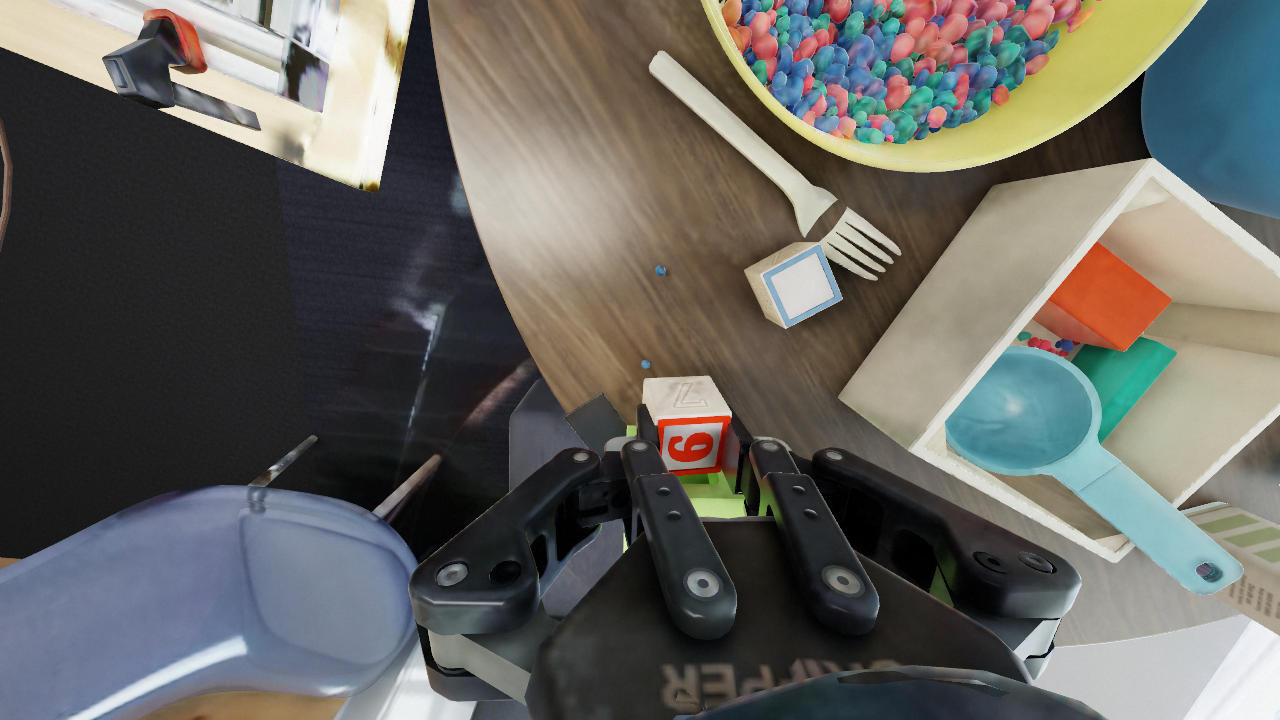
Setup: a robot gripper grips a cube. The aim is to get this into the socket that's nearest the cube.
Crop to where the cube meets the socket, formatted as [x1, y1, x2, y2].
[600, 380, 760, 540]
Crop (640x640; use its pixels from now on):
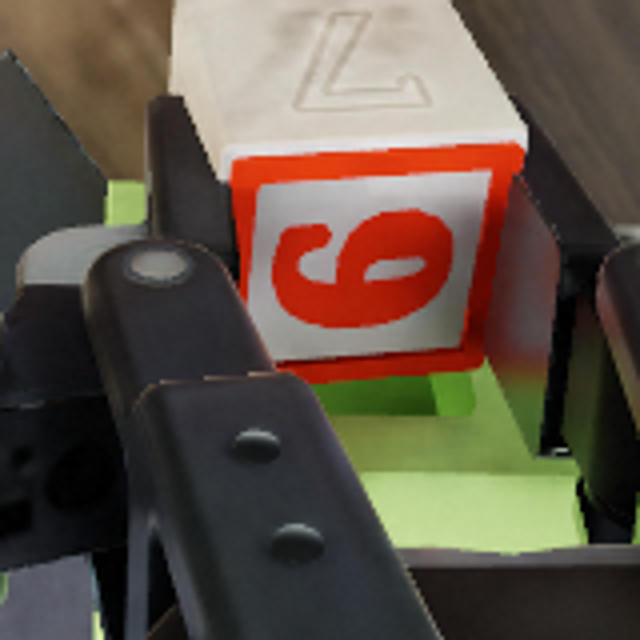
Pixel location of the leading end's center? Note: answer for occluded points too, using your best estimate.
[314, 288]
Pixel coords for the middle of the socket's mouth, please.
[313, 308]
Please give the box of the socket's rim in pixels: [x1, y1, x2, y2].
[169, 216, 481, 416]
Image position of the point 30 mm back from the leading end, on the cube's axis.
[339, 60]
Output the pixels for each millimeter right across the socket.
9.1
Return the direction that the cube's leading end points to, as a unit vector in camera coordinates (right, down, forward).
[-0.04, 0.89, 0.46]
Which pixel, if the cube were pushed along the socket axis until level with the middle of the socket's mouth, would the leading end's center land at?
[313, 304]
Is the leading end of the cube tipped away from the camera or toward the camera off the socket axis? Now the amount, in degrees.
Toward, 0.2 deg
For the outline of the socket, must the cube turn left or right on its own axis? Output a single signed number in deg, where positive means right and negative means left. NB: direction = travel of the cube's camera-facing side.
-8.1
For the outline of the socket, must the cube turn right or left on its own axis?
Left
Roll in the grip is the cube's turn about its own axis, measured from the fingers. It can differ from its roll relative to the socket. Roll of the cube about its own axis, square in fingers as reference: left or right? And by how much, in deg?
Right, 6.1 deg
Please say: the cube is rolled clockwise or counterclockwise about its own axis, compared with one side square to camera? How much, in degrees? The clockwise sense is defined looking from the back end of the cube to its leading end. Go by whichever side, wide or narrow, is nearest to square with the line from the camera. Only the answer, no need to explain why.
Counterclockwise, 17.8 deg
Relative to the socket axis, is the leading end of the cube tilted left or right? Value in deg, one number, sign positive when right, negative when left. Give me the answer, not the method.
-0.7
